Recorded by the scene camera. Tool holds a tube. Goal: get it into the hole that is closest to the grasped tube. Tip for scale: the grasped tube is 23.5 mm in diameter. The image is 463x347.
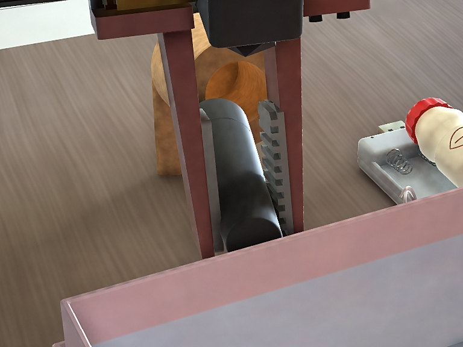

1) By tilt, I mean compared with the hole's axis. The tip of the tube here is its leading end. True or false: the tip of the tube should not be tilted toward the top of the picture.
True

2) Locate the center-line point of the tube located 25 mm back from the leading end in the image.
x=225, y=157

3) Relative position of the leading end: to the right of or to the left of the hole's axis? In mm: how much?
left, 11.0 mm

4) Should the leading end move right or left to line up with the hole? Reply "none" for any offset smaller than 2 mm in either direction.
right

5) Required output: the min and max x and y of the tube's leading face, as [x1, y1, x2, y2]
[182, 97, 247, 157]

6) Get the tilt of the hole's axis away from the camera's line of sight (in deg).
22°

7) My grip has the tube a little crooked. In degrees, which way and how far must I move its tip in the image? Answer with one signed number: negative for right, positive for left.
8°

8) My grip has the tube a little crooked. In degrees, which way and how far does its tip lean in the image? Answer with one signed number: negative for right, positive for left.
-8°

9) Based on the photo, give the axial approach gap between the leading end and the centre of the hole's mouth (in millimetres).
9.1 mm

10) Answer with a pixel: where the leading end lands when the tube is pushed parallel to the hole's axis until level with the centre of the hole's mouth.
x=208, y=121

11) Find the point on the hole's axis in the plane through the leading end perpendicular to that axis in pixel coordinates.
x=244, y=99

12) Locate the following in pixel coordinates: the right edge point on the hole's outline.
x=269, y=91

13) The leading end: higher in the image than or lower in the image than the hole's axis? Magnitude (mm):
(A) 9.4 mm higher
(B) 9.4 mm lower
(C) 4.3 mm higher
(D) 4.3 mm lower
B

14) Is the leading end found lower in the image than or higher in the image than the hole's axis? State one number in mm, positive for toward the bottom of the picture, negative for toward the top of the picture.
9.4

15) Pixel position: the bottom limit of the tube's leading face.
x=214, y=157

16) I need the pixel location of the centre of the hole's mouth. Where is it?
x=237, y=93
